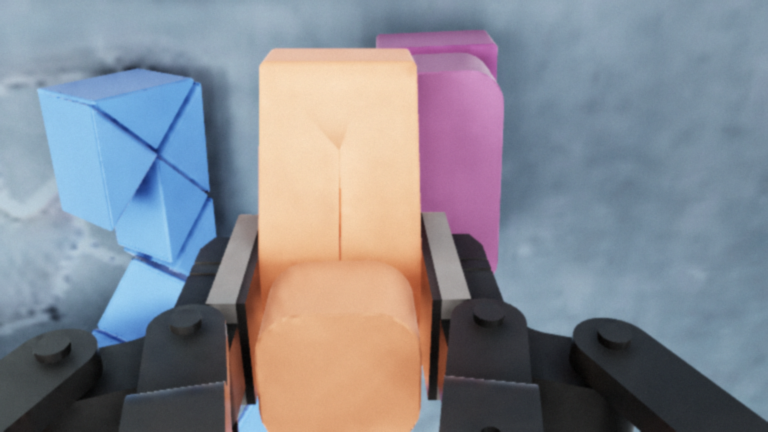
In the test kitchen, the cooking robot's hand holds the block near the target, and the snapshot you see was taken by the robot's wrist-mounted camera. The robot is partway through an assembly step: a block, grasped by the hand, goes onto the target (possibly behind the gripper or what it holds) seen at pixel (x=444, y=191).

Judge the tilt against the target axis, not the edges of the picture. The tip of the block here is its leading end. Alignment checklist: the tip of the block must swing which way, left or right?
right
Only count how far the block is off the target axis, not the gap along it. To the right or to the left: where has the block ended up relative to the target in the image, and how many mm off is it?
To the left, 25 mm
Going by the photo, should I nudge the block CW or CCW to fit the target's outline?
Nudge it 2° CCW.
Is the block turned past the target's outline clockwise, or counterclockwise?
clockwise
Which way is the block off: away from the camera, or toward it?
toward
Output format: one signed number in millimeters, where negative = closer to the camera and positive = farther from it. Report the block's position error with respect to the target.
-6
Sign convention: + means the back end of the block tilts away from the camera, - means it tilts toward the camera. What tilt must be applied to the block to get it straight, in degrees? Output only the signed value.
+4
